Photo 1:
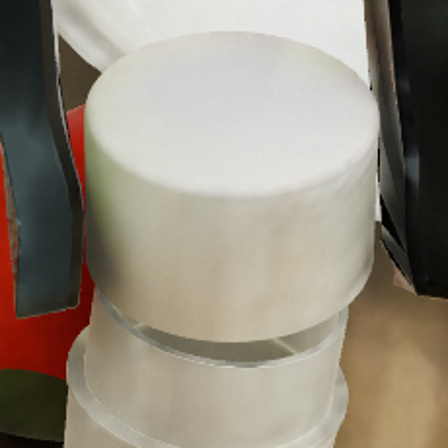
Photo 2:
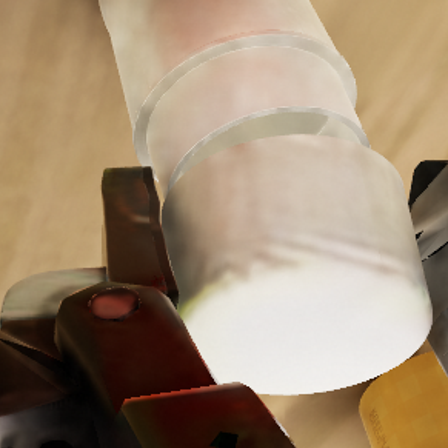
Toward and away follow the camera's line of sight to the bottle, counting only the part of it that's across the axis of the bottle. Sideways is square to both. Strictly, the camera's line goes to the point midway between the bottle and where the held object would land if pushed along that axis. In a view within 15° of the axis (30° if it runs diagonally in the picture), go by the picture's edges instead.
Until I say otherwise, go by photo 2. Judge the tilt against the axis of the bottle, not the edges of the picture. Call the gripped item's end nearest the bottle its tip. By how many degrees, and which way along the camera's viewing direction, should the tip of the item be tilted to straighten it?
2° away from the camera

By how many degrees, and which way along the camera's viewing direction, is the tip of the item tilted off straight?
2° toward the camera

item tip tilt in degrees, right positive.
9

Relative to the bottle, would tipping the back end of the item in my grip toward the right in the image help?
Yes
